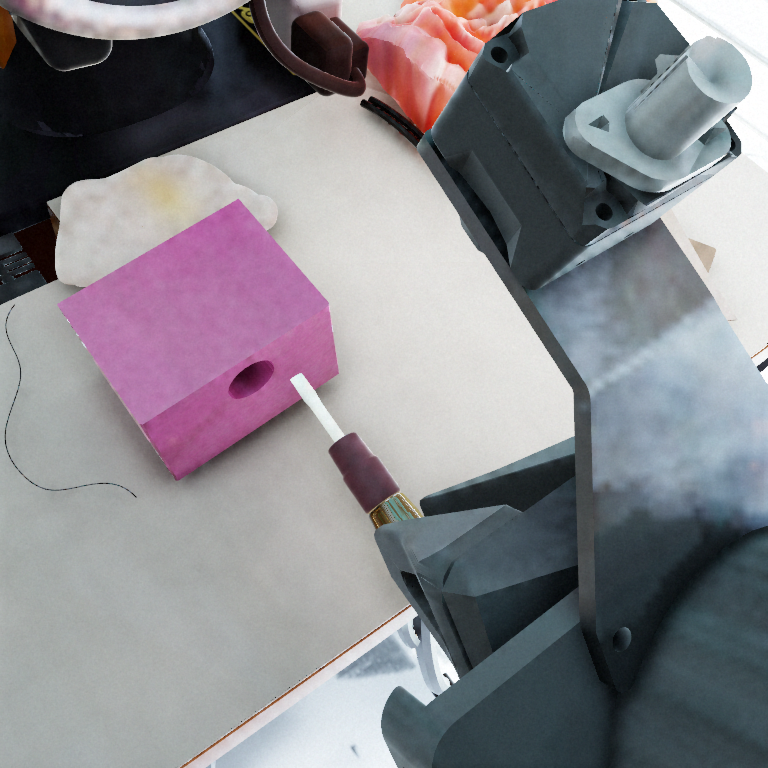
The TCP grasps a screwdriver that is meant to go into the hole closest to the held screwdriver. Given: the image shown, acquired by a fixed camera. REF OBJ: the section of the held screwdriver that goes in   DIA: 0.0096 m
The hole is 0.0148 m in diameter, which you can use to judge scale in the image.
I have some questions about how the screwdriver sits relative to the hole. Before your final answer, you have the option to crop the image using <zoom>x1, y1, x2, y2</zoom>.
<zoom>140, 260, 400, 520</zoom>
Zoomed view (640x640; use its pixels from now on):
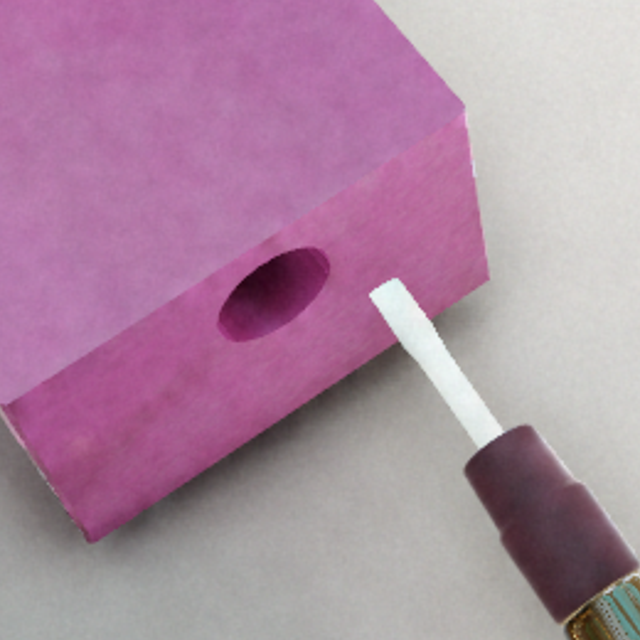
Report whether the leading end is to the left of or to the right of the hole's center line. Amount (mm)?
10.0 mm right
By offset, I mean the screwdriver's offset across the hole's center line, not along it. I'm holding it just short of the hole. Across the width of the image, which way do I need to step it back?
To the left.
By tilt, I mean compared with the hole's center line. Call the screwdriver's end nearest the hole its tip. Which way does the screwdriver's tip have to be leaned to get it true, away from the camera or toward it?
Away
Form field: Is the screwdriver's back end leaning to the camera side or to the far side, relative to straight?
The back end leans 9° to the far side.
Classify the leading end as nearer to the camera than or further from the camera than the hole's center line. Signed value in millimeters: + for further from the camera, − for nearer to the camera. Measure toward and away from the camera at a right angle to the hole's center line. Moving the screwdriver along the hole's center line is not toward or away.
-2.2
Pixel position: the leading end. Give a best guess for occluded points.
[383, 286]
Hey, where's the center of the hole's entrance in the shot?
[274, 295]
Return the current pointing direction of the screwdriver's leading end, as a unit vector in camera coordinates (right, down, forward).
[-0.57, -0.79, 0.23]
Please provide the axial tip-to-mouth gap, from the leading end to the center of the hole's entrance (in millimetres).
8.6
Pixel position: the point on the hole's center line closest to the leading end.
[316, 349]
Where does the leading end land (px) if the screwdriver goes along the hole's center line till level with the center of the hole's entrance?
[339, 232]
